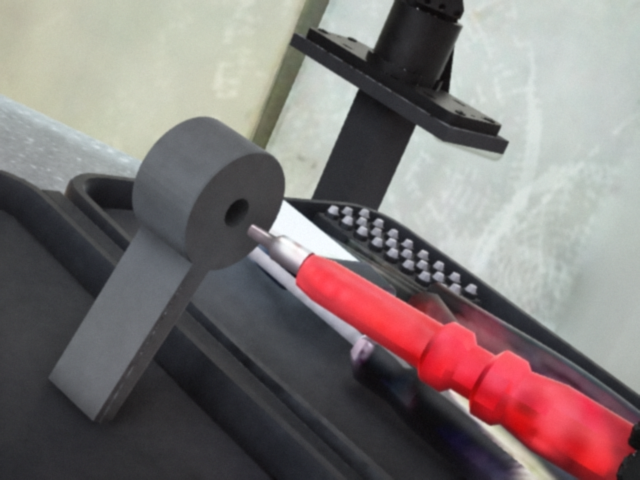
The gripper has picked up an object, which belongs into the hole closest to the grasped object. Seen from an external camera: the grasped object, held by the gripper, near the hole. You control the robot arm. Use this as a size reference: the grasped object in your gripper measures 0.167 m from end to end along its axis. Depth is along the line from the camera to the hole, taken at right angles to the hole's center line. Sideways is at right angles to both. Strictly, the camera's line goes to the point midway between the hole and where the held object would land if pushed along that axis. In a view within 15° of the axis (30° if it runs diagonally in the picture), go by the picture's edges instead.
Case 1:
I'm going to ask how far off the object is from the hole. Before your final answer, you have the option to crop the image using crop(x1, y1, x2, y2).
crop(170, 130, 340, 300)
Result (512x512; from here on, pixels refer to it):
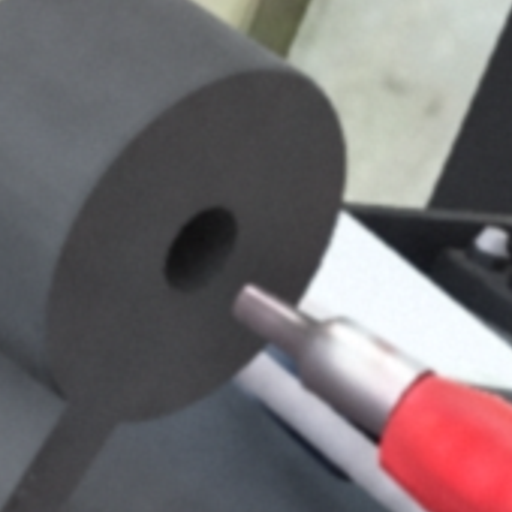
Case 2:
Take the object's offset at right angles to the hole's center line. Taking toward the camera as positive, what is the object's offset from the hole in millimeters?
-4 mm
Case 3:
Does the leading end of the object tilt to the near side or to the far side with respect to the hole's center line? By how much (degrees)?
Near side, 10°
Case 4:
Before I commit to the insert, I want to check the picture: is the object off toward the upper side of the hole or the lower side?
It's off toward the lower side in the picture.
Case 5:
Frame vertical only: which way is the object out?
Toward the bottom
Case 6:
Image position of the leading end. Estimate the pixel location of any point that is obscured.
(243, 300)
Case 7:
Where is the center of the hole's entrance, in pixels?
(201, 249)
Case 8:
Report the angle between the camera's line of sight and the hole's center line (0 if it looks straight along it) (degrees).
54°
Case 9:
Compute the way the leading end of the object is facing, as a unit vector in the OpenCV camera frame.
[-0.80, -0.48, 0.36]
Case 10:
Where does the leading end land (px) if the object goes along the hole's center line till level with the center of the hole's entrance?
(214, 279)
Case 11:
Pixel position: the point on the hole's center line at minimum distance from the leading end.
(231, 271)
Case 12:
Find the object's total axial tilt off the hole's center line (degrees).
11°
